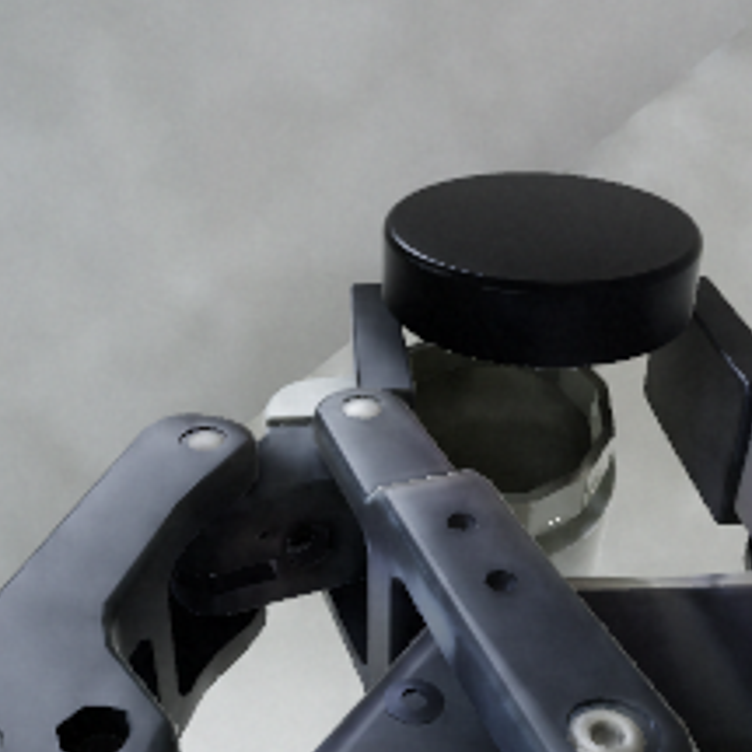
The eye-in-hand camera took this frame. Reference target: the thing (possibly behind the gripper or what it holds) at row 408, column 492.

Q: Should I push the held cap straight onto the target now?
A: Not yet. Swing the held cap's upper end 18° toward the viewer, pivoting on its leading end. Shift the held cap 0.5 cm to the left and 0.4 cm toward the viewer. Then slide it straight on.
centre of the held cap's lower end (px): (533, 296)
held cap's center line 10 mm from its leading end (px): (539, 233)
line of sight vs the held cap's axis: 65°
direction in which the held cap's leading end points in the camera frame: [0.02, 0.85, 0.53]
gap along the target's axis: 2.1 cm
